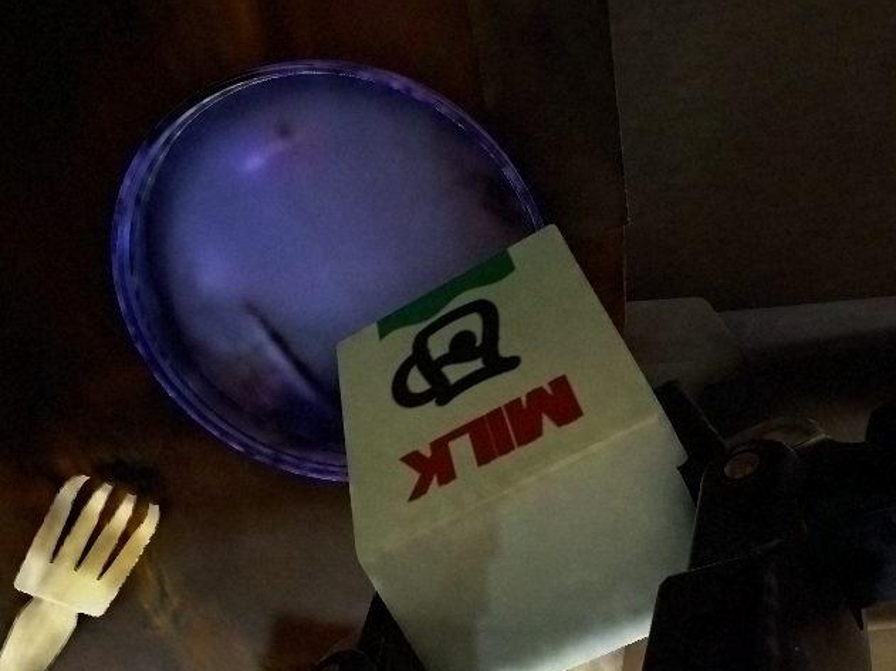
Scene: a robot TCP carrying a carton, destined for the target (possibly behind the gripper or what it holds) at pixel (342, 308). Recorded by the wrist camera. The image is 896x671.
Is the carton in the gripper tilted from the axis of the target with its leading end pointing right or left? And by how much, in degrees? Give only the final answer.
left, 10°
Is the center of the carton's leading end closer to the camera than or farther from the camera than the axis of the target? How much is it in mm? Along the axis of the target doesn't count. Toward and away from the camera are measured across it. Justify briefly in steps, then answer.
Leading end at (497, 363), target at (342, 308)
Gap along the axis ≈ 7.3 mm
Pushed straight in, it lands at (496, 349)
Its miss has a component of 25.5 px farther from the camera
Scale that way ≈ 4.14 px/mm
Offset = 25.5 / 4.14 = 6.2 mm
Answer: farther, 6.2 mm
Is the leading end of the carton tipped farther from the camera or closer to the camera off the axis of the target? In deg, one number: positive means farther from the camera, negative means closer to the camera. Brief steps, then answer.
Leading end at (497, 363)
50 mm back along its center line: (553, 539)
If it were straight, that would be at (516, 496)
The difference has a component of 46.9 px farther from the camera
At about 4.68 px/mm, that's 46.9 / 4.68 = 10.0 mm
Its rear end leans asin(10.0 / 50) = 12° that way, so its leading end points closer to the camera
Answer: -12
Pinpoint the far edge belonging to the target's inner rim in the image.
(341, 479)
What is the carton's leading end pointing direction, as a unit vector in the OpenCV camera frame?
[-0.20, -0.73, 0.66]
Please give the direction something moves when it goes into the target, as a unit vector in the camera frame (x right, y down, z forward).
[-0.06, -0.57, 0.82]
